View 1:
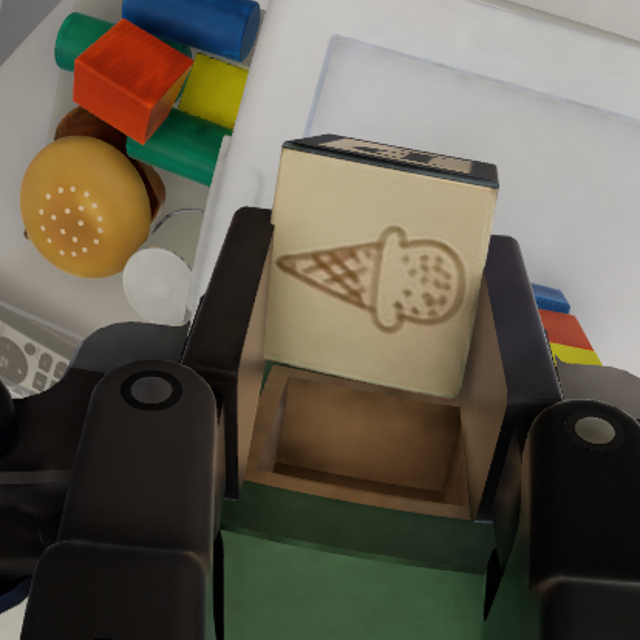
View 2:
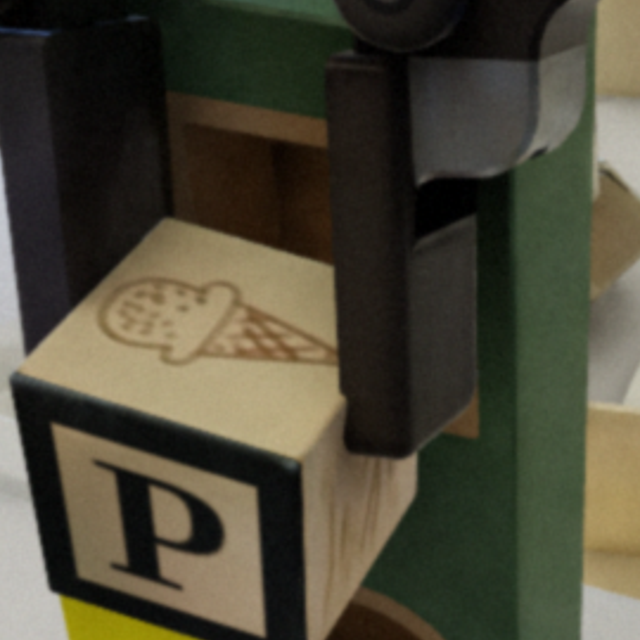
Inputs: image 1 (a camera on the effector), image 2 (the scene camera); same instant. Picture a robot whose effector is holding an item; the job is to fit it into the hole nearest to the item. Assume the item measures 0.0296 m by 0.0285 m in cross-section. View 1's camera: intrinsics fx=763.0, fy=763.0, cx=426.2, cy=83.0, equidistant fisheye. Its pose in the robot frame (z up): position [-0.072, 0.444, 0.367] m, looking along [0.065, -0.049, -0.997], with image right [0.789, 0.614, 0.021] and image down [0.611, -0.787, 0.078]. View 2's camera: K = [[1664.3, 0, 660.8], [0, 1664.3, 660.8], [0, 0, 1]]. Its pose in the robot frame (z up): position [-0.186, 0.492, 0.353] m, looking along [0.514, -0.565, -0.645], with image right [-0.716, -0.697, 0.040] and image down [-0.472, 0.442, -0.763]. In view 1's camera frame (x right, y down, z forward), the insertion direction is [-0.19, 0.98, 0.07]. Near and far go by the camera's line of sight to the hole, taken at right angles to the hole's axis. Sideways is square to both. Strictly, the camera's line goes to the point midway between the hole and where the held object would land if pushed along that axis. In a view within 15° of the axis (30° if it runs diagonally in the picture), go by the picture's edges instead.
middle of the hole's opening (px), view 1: (373, 437)
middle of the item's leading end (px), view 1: (368, 349)
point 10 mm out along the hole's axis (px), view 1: (384, 383)
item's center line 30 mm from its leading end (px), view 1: (402, 160)
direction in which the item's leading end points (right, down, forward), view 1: [-0.18, 0.98, -0.01]
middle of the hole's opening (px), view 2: (321, 271)
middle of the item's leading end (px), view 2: (297, 360)
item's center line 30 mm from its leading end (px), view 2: (164, 527)
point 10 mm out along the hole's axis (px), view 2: (281, 310)
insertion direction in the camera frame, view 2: [0.30, -0.61, 0.74]
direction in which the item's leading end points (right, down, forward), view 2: [0.29, -0.67, 0.68]
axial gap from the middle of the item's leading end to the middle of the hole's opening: 13 mm
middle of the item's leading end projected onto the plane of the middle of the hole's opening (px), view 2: (349, 306)
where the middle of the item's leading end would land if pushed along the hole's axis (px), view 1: (354, 421)
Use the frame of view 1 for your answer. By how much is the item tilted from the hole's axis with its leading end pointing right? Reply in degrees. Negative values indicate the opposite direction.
1
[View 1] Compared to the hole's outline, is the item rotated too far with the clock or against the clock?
with
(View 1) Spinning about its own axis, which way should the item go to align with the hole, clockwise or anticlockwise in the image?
It should go anticlockwise.
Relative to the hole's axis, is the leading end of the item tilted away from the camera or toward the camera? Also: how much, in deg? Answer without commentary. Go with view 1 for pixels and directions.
toward, 5 degrees
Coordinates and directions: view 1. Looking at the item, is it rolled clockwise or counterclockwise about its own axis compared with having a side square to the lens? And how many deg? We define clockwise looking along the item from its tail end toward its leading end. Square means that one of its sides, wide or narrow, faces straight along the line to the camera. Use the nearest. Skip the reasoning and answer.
clockwise, 6 degrees
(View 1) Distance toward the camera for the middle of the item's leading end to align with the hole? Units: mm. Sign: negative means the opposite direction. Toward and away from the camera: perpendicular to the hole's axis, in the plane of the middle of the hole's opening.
4
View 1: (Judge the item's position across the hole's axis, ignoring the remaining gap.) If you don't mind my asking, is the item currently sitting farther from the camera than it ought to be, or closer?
farther
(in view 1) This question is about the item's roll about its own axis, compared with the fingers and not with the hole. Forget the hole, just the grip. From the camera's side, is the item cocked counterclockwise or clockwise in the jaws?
clockwise
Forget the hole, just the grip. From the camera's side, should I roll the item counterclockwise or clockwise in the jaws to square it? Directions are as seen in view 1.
counterclockwise
